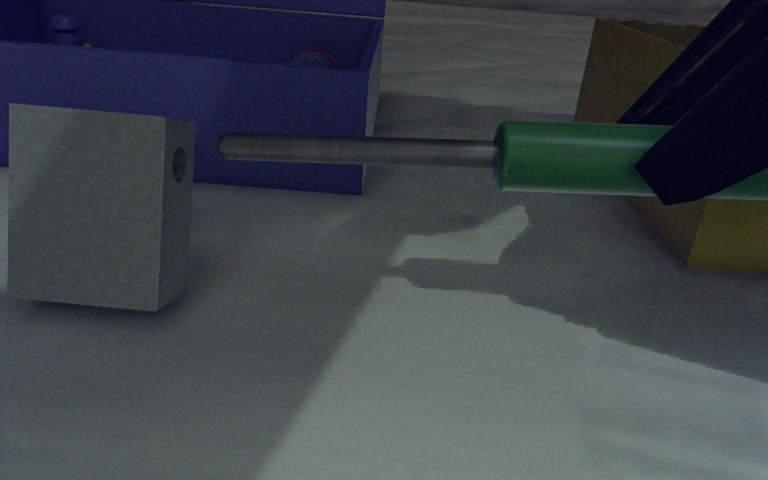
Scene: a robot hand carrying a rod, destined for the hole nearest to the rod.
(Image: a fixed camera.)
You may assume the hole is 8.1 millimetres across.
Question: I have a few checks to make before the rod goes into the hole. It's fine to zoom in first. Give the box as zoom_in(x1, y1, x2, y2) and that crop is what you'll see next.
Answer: zoom_in(100, 0, 390, 290)
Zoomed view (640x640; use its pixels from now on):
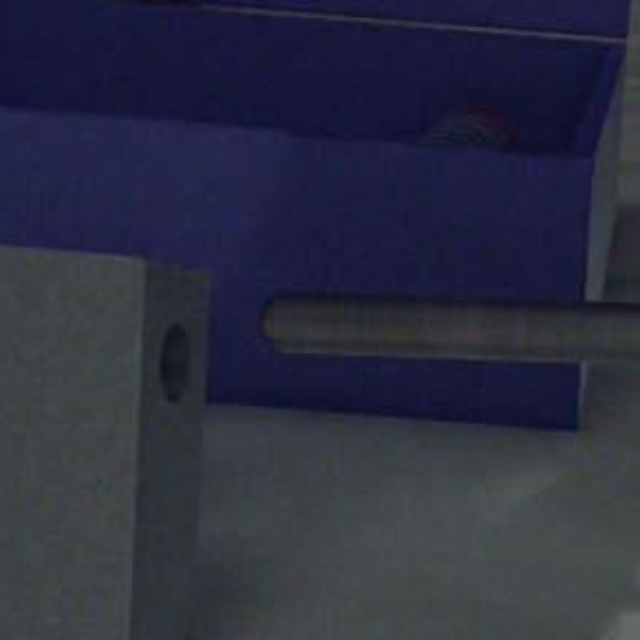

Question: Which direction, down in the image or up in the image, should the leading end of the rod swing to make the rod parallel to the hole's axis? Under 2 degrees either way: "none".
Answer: up

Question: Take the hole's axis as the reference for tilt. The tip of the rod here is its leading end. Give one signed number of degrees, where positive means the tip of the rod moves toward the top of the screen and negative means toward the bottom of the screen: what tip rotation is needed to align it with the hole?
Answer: 3

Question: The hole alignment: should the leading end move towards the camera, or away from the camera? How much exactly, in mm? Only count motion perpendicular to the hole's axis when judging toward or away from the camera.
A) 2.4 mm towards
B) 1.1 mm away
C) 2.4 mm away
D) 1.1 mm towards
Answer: C

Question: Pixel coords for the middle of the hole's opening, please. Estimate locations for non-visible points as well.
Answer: (175, 363)

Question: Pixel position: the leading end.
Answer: (262, 320)

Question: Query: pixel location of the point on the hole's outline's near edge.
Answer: (159, 362)

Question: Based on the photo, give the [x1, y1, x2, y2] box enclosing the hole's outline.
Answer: [159, 322, 190, 403]

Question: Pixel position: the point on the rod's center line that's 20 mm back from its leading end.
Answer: (464, 327)

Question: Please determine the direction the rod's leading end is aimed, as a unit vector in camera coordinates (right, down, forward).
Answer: [-1.00, -0.04, 0.03]

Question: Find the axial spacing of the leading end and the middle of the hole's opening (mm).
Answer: 9.3

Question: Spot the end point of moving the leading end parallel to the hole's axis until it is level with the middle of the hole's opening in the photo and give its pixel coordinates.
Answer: (168, 312)
